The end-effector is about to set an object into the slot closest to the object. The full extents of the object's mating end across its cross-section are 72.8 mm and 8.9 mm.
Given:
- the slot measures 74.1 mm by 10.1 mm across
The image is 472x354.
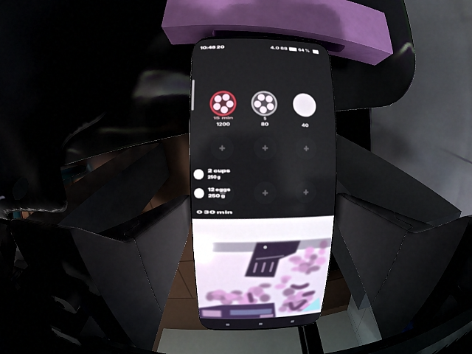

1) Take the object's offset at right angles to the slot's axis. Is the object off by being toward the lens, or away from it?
Toward the lens, 3.3 mm.

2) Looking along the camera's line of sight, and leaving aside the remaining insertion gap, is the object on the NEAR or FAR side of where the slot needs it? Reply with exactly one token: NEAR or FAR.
NEAR

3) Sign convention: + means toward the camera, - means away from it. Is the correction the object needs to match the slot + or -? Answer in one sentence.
The correction is -.

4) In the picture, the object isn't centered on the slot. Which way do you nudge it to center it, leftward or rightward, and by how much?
Rightward, 10.2 mm

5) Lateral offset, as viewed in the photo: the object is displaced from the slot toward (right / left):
Left

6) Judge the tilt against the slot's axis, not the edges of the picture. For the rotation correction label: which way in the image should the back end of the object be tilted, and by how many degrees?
Left, 3°
